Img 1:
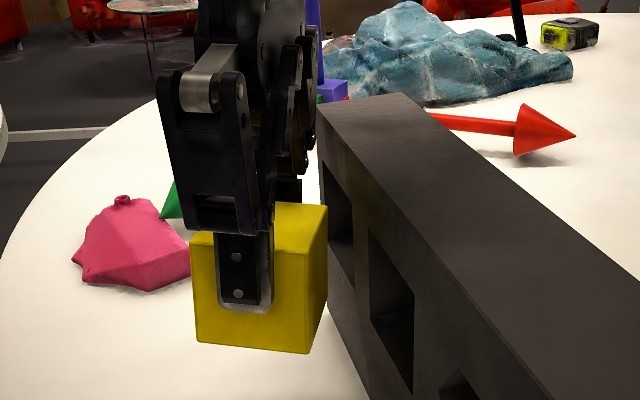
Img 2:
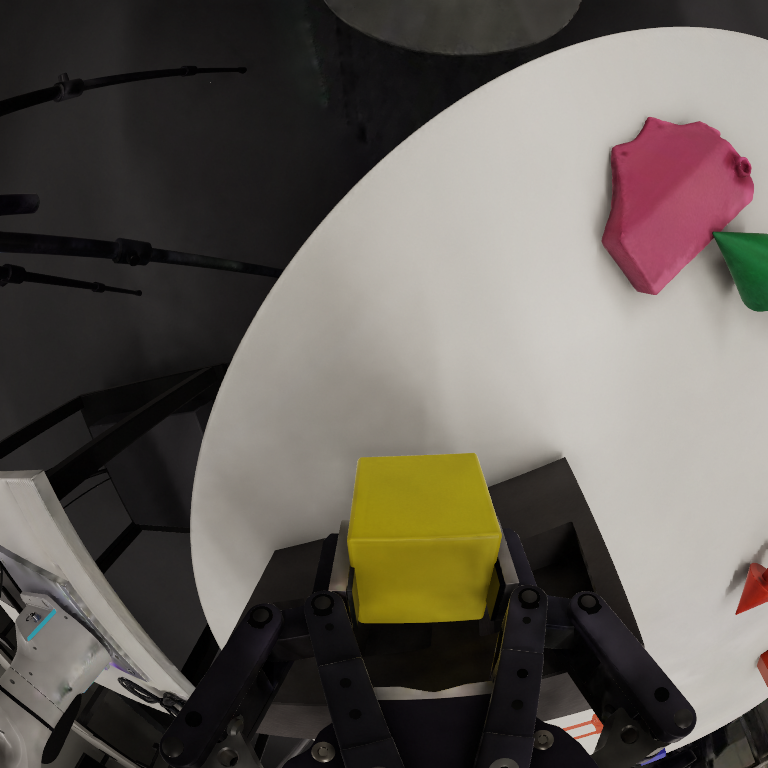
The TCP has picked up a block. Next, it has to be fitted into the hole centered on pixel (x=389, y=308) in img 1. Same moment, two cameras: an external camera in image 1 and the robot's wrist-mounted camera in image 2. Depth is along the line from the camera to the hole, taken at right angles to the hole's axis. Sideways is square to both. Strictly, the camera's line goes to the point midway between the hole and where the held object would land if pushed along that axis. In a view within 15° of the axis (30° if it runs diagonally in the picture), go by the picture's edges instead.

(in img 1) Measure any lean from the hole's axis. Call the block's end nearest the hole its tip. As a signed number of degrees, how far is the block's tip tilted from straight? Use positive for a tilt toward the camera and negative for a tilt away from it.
+19.0°
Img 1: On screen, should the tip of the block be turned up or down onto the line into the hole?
up
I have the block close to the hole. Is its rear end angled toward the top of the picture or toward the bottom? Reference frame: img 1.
Top
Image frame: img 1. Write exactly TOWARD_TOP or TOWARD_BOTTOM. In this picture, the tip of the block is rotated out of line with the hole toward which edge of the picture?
TOWARD_BOTTOM
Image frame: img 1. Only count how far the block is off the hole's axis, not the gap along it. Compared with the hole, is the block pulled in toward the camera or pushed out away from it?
Pushed out
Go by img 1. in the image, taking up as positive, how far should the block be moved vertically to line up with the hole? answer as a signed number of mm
-18.9 mm
